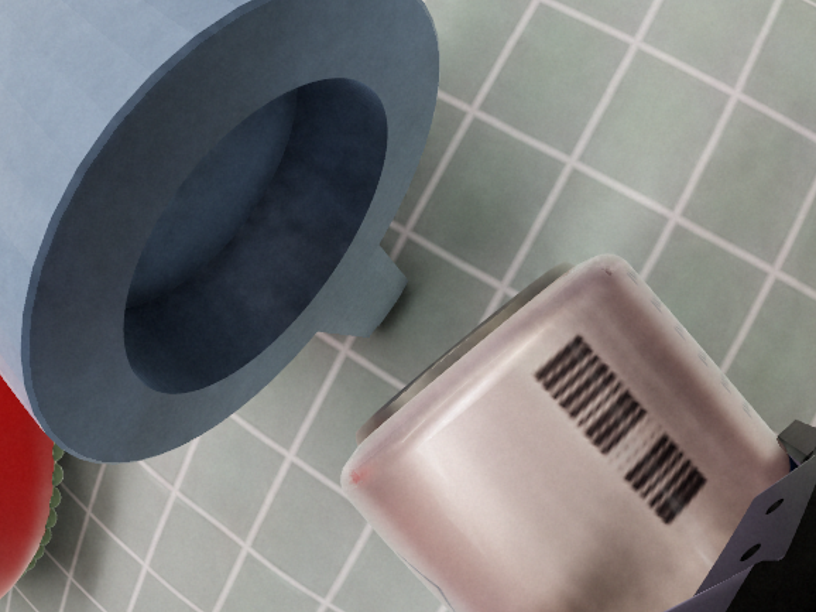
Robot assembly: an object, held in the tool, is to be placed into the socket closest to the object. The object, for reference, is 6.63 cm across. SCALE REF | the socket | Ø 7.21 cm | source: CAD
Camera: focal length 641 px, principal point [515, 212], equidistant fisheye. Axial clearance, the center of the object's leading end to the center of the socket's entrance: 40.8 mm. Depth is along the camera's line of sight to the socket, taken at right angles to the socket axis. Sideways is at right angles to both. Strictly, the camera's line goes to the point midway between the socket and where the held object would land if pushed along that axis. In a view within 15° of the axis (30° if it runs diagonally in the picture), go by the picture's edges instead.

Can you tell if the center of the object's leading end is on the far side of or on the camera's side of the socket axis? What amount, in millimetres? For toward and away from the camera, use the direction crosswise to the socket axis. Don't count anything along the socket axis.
far side, 3.9 mm
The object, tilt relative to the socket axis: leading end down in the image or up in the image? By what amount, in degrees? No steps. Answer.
up, 15 deg
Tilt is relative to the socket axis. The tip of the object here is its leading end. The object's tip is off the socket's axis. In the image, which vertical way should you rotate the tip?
Down
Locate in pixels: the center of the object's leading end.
[461, 349]
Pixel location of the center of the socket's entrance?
[270, 247]
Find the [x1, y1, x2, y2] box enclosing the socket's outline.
[123, 78, 387, 393]
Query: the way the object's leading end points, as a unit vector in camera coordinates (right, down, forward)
[-0.65, -0.75, 0.15]
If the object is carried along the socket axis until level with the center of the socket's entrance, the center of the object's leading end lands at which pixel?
[295, 228]
